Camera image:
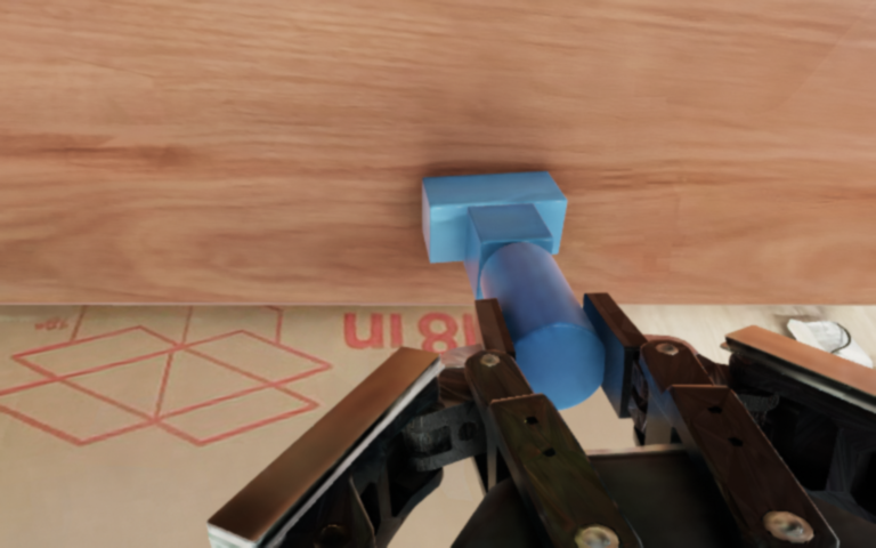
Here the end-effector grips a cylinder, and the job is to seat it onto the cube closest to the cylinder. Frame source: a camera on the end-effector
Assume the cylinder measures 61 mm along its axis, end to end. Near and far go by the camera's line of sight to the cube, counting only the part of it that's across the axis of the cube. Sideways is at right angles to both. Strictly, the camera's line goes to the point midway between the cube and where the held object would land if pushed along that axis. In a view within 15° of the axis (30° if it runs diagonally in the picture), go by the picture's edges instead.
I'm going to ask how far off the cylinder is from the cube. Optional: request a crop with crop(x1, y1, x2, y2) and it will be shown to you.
crop(360, 80, 720, 440)
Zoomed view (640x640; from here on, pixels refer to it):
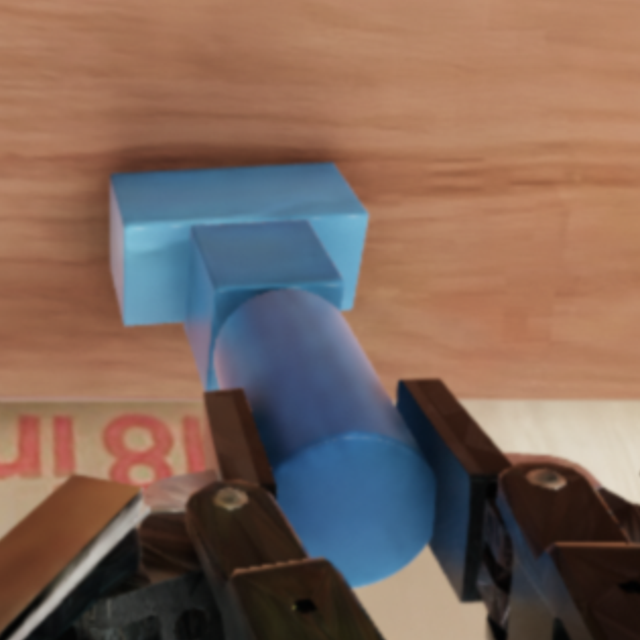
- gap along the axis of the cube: 7.0 mm
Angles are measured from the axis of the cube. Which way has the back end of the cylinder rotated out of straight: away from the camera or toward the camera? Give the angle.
Toward the camera, 13°
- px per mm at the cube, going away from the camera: 3.5
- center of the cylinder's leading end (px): [282, 352]
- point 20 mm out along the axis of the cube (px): [299, 400]
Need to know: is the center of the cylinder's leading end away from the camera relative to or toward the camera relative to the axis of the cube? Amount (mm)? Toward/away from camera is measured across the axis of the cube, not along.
toward, 2.5 mm
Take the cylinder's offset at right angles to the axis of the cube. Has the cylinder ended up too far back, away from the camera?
No
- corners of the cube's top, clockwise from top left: [215, 289], [348, 282], [327, 392], [205, 400]
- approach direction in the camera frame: [-0.14, -0.59, 0.80]
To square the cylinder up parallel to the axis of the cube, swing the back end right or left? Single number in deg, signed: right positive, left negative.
+1
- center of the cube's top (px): [274, 343]
